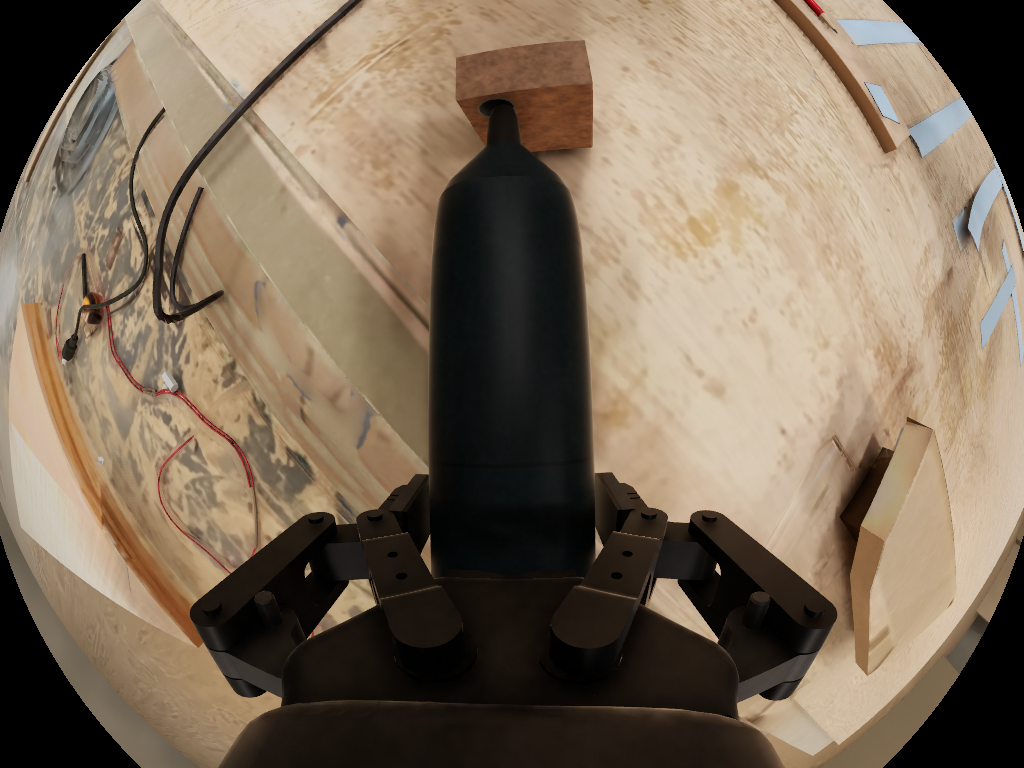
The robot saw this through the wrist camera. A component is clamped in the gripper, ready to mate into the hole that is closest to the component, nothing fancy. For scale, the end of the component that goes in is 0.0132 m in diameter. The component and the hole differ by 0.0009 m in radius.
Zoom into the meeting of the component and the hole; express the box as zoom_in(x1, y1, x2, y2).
zoom_in(430, 70, 590, 230)
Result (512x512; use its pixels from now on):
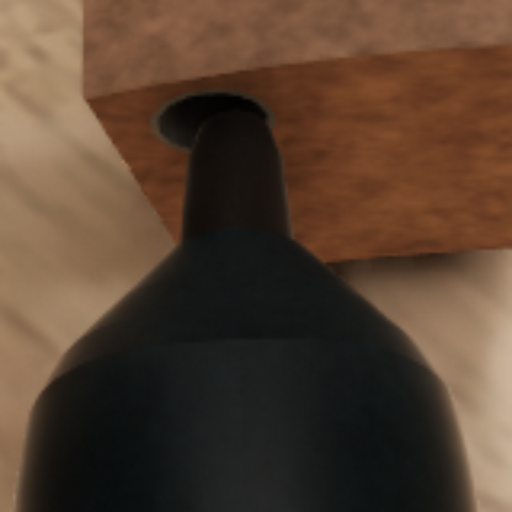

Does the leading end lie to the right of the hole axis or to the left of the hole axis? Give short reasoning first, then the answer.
Leading end at (234, 135), hole at (212, 122)
Gap along the axis ≈ 2.1 mm
Pushed straight in, it lands at (233, 123)
Its miss has a component of 21.0 px to the right
Scale that way ≈ 7.42 px/mm
Offset = 21.0 / 7.42 = 2.8 mm
Answer: Right

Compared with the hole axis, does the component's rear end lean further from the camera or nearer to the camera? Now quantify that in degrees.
Nearer, 14°
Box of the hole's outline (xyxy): [158, 93, 267, 150]
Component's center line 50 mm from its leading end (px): (240, 417)
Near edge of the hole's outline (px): (210, 93)
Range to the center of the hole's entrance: 17.4 cm
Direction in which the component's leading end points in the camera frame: [-0.02, -0.99, 0.11]
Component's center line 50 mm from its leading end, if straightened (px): (251, 461)
